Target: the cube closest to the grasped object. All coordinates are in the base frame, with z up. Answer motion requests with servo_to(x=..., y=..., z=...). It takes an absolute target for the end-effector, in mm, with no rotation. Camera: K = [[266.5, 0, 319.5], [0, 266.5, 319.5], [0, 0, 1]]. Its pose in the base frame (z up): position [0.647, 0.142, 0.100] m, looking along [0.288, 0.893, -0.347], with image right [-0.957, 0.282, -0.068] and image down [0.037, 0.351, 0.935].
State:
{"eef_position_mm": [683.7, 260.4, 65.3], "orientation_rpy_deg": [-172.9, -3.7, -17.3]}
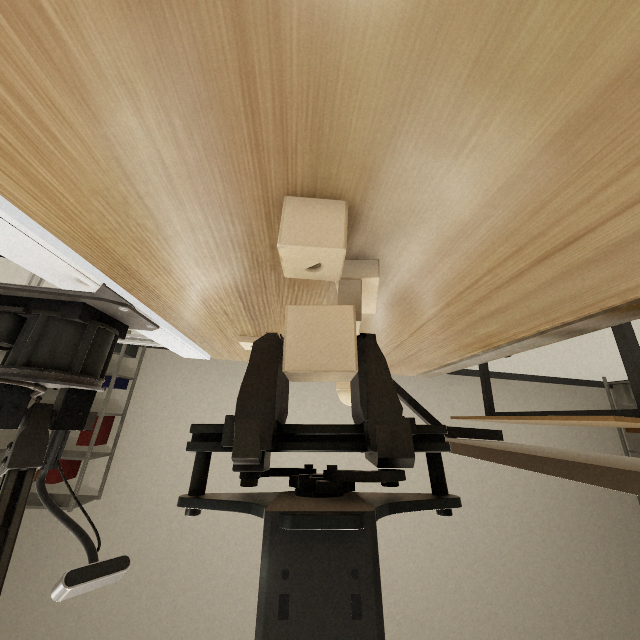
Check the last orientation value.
[-172.9, -3.7, -17.3]

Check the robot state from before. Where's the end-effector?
[683.7, 260.4, 65.3]
